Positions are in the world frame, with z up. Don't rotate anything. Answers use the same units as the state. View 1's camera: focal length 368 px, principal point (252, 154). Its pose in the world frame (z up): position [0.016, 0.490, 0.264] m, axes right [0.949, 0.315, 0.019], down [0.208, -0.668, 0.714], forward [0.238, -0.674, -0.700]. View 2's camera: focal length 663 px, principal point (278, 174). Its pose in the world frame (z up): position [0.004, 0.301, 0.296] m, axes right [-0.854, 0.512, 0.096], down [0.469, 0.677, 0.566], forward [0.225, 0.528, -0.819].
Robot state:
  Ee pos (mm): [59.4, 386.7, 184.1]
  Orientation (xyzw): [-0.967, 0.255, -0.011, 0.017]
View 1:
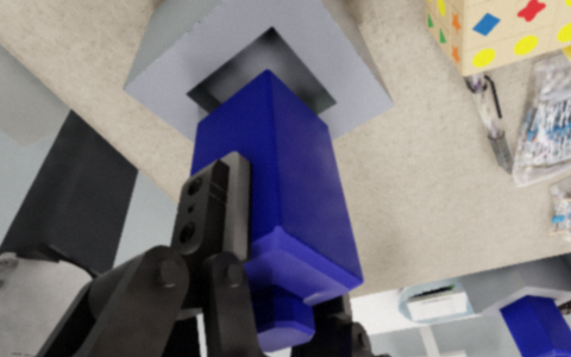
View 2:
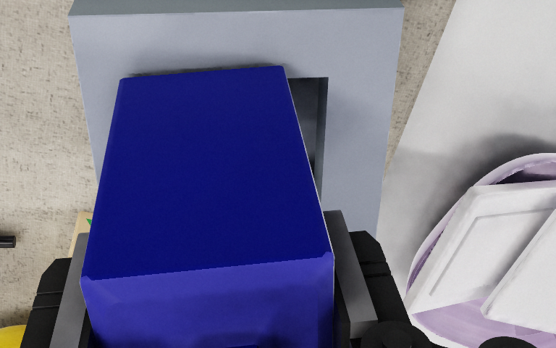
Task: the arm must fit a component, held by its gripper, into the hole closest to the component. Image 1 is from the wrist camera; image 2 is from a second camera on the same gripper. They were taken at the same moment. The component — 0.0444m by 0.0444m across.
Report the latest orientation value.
[-0.967, 0.255, -0.011, 0.017]
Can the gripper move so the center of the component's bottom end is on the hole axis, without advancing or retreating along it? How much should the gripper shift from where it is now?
[-4.2, 11.5, 0.0]
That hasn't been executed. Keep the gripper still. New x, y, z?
[59.4, 386.7, 184.1]
